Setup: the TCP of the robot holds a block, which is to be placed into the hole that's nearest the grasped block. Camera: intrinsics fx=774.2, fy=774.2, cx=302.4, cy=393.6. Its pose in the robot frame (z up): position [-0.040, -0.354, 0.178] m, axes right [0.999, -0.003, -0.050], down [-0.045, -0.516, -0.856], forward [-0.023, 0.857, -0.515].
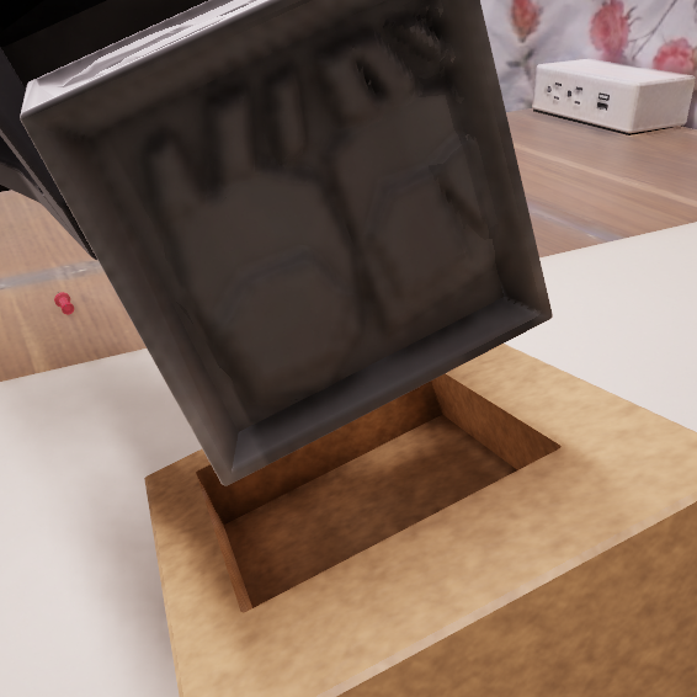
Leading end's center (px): (332, 337)
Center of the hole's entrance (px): (350, 461)
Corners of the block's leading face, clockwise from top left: (168, 350), (405, 233), (555, 318), (224, 489)
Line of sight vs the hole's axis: 63°
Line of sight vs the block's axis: 63°
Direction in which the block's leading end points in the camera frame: [0.35, 0.79, 0.50]
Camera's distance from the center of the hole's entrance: 15.0 cm

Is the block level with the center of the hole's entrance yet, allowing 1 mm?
No
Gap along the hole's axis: 26.6 mm
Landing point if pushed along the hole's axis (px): (384, 463)
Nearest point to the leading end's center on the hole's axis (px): (297, 339)

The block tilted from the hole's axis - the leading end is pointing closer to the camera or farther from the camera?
Farther

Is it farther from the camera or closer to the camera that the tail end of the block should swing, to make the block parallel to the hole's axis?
Farther

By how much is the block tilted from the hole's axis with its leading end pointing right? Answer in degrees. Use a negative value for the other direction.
0

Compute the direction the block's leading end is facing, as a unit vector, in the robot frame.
[0.31, 0.01, -0.95]

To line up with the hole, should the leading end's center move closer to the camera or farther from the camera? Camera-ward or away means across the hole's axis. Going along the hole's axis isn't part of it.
Farther

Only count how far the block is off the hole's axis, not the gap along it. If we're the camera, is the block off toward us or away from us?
toward us

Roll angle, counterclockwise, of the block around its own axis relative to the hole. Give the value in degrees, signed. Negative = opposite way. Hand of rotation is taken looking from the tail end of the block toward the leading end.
-1

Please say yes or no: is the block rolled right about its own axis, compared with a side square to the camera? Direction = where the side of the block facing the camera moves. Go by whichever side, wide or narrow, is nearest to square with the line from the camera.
Yes
